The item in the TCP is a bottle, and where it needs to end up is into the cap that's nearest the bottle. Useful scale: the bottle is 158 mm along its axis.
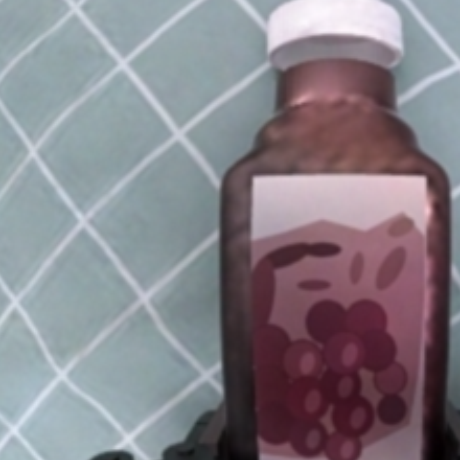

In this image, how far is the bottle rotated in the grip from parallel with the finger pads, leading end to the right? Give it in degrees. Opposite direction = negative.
0

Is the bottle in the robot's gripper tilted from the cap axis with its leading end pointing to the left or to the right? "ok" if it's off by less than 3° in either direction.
ok

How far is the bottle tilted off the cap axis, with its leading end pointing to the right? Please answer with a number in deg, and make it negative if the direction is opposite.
0

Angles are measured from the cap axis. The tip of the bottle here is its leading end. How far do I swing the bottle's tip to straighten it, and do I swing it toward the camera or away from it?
9°, toward the camera

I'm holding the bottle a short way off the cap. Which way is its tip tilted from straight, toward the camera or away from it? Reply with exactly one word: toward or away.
away

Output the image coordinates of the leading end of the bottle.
(335, 84)

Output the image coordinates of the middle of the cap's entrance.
(335, 57)

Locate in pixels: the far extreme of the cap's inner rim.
(335, 75)

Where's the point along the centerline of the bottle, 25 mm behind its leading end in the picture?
(336, 160)

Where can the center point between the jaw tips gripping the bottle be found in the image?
(336, 425)

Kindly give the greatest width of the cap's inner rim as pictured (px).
121

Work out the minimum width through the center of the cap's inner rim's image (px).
38

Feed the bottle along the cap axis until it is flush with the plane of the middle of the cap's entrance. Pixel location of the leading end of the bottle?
(335, 55)
